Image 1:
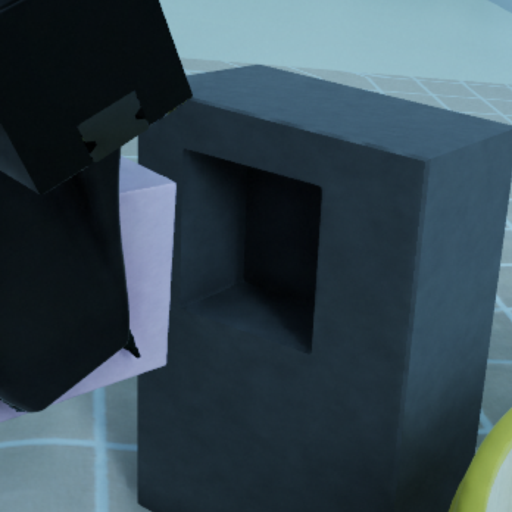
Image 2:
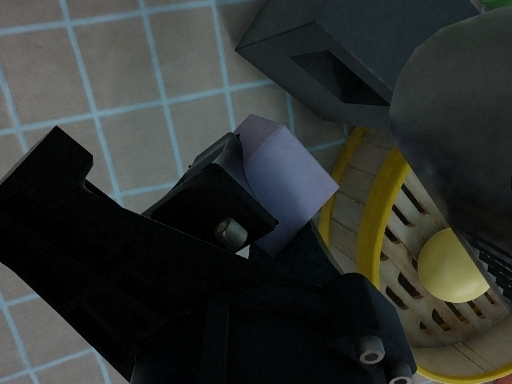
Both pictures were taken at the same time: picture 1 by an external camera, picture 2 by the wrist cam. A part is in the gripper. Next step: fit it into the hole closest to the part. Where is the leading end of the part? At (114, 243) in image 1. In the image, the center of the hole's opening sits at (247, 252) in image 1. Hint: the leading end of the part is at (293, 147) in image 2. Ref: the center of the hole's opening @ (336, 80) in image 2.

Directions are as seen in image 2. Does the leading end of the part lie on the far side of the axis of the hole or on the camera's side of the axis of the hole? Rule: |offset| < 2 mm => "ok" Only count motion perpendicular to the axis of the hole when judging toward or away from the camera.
camera's side
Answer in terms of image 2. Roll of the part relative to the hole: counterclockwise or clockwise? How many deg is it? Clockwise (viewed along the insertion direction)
4° clockwise
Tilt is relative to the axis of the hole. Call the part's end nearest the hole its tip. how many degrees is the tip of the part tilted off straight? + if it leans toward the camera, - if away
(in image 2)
-5°
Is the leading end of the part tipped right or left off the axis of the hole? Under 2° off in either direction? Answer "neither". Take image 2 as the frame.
right
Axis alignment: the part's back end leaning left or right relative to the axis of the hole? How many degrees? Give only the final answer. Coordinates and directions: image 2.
9° left
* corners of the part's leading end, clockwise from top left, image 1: (60, 121), (181, 181), (168, 366), (55, 297)
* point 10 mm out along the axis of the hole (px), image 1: (218, 263)
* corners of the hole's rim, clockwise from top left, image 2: (288, 57), (327, 49), (392, 106), (343, 103)
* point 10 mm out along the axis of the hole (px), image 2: (324, 99)
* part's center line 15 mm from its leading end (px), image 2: (269, 173)
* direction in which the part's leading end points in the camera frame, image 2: [0.68, -0.74, 0.04]
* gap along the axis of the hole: 0.0360 m
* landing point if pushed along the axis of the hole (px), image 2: (341, 73)
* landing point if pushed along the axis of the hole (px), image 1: (233, 204)
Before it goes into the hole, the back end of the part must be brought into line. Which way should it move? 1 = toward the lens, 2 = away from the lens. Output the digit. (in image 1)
1
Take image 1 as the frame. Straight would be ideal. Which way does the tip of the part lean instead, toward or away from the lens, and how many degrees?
Toward the lens, 9°
